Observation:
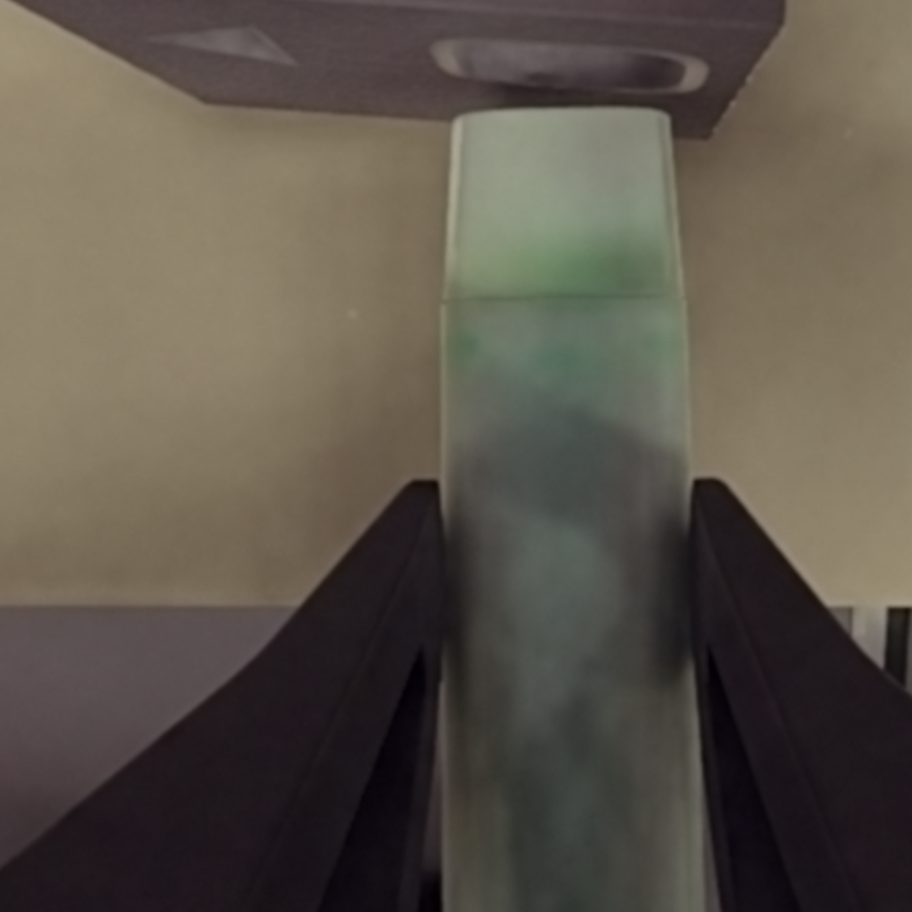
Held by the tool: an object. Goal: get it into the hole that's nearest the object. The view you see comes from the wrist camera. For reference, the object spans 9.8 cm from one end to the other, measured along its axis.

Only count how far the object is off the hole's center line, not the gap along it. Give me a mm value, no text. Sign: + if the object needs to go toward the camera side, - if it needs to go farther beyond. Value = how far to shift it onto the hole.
-2
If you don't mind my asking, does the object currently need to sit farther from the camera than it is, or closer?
farther
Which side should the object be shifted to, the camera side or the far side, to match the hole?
The far side, 2 mm.
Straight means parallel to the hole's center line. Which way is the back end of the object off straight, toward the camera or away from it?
Toward the camera, by 4°.
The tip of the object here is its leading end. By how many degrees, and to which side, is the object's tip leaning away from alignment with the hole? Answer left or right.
5 degrees, left
